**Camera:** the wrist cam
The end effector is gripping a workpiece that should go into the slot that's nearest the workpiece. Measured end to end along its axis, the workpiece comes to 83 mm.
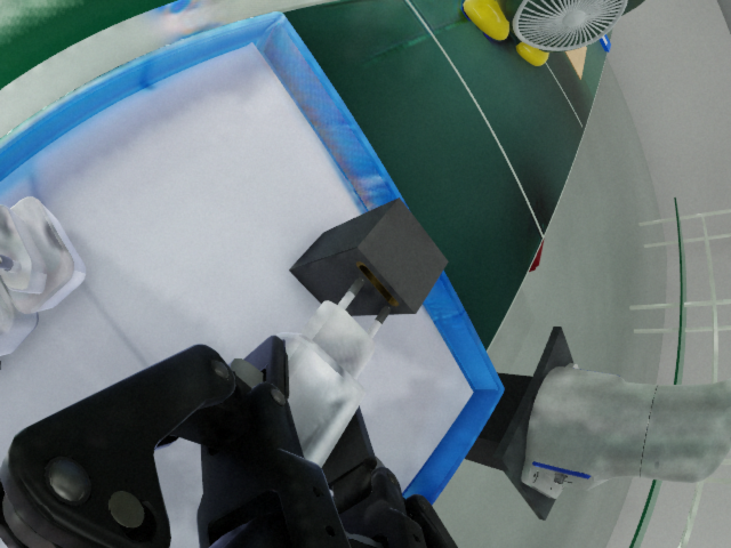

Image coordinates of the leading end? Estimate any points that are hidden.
(375, 293)

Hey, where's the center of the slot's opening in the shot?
(378, 284)

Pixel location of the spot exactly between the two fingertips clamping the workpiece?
(300, 383)

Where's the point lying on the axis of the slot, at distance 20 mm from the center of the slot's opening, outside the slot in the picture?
(352, 320)

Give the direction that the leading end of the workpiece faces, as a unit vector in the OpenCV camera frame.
[0.53, -0.70, 0.48]

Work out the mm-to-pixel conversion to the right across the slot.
2.3

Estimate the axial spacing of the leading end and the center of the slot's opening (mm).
0.5 mm

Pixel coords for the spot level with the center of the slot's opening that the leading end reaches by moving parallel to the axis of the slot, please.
(376, 292)

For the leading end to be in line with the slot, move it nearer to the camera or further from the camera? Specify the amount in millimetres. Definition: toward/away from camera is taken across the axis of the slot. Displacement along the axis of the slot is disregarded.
nearer, 6.6 mm

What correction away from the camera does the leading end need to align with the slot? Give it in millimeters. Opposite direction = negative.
-6.6

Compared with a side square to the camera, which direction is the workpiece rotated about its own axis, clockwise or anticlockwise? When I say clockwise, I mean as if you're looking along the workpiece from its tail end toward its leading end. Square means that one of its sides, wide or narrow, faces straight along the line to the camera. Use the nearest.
clockwise

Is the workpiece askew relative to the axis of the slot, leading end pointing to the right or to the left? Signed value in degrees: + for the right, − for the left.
-1.0
